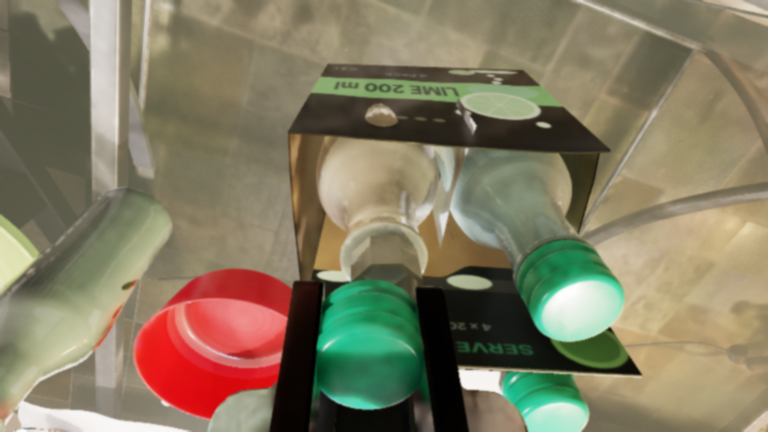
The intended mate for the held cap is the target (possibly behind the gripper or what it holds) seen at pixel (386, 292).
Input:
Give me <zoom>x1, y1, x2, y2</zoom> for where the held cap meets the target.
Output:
<zoom>290, 240, 480, 430</zoom>
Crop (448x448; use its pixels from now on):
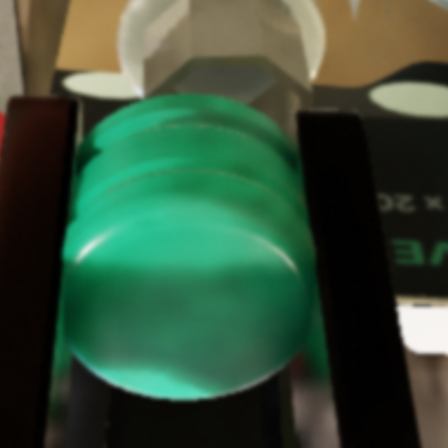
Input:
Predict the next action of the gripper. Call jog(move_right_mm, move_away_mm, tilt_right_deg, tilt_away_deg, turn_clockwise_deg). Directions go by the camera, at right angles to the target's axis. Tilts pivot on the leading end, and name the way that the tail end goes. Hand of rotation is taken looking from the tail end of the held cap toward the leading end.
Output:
jog(4.9, -0.1, 0, 3, 0)
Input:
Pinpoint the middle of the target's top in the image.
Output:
x=227, y=124
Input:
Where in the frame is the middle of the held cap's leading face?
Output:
x=186, y=190
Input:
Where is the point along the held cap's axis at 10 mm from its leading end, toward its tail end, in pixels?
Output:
x=187, y=260
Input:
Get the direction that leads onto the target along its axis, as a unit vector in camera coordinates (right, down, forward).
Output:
[-0.05, -0.51, 0.86]
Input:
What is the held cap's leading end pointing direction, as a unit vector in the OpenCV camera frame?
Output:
[-0.04, -0.46, 0.89]
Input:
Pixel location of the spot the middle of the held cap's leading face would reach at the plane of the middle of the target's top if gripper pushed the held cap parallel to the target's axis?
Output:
x=184, y=126
